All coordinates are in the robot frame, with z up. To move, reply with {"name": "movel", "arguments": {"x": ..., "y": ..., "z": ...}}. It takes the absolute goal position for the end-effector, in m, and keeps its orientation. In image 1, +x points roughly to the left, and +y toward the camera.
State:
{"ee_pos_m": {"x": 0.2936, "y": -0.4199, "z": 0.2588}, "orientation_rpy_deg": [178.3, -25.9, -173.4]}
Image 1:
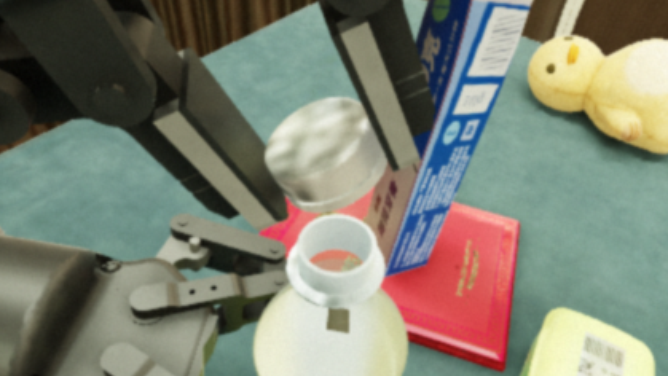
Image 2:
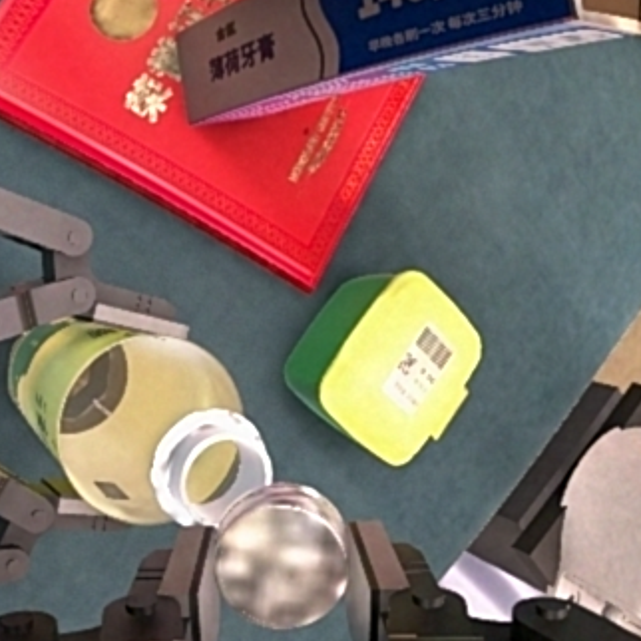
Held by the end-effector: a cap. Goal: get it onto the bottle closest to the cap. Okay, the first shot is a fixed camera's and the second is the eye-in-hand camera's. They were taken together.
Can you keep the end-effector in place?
{"name": "movel", "arguments": {"x": 0.2936, "y": -0.4199, "z": 0.2588}}
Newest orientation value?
[178.3, -25.9, -173.4]
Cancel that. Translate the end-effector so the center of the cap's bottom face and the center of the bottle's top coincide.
{"name": "movel", "arguments": {"x": 0.2913, "y": -0.4243, "z": 0.2237}}
